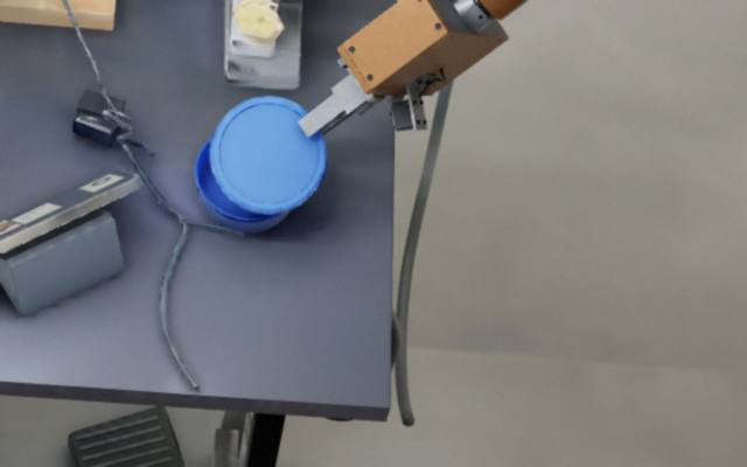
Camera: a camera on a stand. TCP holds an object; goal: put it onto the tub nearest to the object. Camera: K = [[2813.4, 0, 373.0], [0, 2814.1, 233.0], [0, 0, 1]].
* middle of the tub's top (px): (248, 171)
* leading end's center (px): (268, 156)
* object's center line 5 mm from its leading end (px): (268, 154)
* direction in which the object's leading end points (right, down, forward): [-0.12, 0.32, 0.94]
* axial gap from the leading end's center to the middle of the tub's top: 23 mm
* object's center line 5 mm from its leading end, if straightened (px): (268, 153)
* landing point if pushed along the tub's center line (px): (265, 171)
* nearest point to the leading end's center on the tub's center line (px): (251, 157)
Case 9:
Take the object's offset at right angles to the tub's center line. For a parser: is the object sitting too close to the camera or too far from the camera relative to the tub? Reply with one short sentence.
It is too far from the camera.
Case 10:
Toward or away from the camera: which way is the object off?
Away from the camera
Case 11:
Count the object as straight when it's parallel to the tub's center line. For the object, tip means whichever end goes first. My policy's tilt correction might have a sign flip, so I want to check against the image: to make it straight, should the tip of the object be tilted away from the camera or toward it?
The tip should be tilted toward the camera.
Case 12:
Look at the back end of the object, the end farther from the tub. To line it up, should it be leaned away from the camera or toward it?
Away
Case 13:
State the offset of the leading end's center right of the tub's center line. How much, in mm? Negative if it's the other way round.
14
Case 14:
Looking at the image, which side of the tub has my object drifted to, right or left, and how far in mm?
Right, 14 mm
